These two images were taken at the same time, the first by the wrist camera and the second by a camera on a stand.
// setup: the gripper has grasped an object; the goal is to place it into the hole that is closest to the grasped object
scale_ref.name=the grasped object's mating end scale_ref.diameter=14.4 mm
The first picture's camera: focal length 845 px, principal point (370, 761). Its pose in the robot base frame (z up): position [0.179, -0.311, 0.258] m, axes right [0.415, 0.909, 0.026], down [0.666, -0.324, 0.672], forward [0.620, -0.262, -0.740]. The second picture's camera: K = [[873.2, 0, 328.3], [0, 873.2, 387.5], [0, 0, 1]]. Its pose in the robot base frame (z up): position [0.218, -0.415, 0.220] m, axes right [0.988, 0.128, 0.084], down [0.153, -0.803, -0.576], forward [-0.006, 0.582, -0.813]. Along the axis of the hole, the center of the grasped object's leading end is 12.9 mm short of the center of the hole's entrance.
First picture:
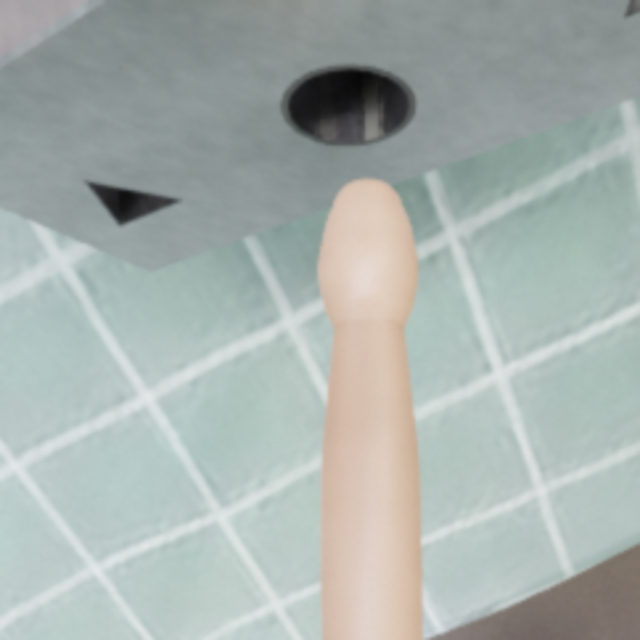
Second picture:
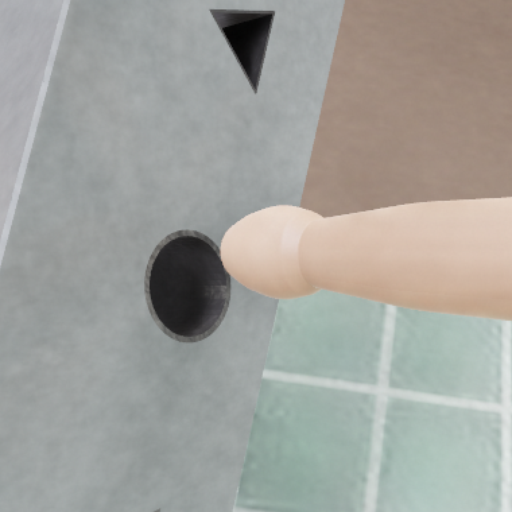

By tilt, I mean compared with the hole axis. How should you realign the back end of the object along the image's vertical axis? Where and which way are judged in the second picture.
Tilt it up
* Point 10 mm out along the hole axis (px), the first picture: (350, 184)
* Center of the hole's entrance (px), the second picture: (189, 286)
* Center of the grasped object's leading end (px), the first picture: (367, 186)
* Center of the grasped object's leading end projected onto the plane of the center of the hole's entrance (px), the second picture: (182, 253)
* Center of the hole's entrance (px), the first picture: (348, 108)

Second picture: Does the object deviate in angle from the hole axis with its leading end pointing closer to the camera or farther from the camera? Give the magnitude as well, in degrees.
1° closer
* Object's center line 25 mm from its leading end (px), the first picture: (369, 376)

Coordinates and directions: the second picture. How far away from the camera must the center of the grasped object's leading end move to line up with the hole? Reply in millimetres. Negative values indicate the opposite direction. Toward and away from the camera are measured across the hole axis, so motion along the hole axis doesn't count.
1.3
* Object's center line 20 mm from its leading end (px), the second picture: (328, 254)
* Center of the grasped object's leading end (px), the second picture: (234, 251)
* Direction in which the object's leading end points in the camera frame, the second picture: [-0.77, -0.12, 0.62]
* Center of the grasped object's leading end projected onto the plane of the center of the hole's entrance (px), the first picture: (365, 84)
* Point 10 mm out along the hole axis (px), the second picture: (229, 286)

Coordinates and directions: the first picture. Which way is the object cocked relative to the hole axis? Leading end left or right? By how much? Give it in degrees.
1° right

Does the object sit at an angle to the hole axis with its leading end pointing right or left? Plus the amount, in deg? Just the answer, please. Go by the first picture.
1° right
